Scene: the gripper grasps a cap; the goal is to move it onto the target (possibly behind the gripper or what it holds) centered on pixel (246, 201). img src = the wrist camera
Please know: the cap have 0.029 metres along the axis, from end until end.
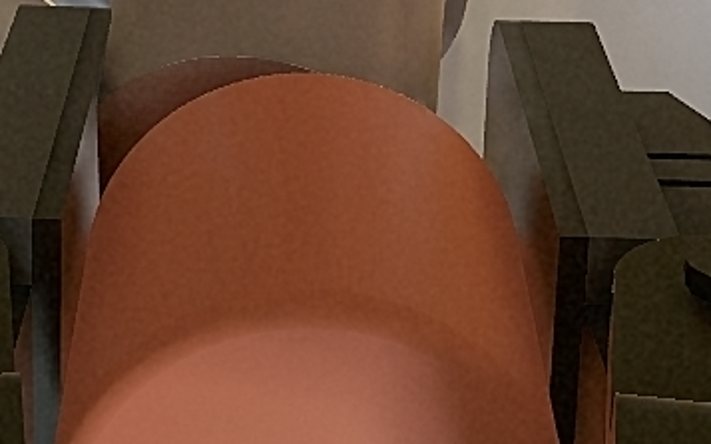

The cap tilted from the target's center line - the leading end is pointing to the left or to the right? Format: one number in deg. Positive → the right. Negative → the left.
-3.6

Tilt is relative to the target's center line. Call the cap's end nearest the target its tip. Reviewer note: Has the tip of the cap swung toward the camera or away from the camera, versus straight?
The tip has swung 17.2° away from the camera.

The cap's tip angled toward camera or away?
away

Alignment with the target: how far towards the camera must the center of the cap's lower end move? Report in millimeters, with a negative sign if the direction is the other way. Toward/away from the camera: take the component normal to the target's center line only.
-0.5

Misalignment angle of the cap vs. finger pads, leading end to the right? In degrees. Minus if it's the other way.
-0.2

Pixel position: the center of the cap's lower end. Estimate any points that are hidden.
(302, 273)

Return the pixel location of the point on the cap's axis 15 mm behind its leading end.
(305, 399)

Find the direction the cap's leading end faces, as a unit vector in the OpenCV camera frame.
[0.02, -0.27, 0.96]

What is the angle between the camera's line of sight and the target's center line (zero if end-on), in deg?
42.8°

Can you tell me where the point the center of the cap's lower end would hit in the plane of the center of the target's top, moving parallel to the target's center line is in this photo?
(312, 205)
